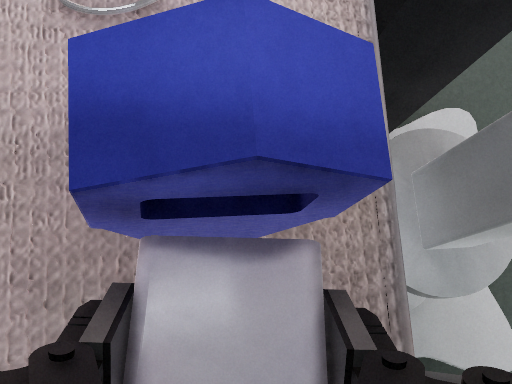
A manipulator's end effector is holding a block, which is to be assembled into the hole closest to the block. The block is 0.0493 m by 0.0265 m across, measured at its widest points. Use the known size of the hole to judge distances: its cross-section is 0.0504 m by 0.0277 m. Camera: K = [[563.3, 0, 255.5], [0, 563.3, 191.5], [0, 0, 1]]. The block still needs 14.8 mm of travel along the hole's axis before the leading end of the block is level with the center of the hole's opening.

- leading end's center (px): (230, 256)
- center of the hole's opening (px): (227, 207)
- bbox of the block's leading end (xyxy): [137, 234, 323, 274]
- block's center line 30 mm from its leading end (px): (227, 363)
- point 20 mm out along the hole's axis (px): (232, 275)
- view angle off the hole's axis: 78°
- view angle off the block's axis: 68°
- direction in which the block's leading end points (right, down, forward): [0.01, -0.88, 0.48]
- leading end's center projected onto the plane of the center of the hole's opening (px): (227, 205)
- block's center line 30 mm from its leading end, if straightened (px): (238, 365)
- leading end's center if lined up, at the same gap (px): (231, 256)

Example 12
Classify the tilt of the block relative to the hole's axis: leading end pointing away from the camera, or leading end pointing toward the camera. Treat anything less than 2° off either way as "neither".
away

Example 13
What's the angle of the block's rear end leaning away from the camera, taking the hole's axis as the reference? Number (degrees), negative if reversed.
-15

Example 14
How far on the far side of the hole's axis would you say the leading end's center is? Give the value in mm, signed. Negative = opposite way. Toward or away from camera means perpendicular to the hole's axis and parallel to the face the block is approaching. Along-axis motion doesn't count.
-2

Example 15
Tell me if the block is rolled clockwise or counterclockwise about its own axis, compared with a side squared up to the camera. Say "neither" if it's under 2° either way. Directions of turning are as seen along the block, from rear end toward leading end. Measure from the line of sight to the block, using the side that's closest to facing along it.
neither

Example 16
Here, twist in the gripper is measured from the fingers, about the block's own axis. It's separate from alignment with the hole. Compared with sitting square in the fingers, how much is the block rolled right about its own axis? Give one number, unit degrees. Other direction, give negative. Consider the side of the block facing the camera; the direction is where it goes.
-1

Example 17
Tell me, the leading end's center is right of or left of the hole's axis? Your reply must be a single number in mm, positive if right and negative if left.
0

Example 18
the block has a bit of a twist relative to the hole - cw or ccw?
ccw

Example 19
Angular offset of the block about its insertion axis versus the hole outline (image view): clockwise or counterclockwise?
counterclockwise

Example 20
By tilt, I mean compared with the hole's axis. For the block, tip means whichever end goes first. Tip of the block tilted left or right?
Right

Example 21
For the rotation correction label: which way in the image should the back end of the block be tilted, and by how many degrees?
Right, 6°
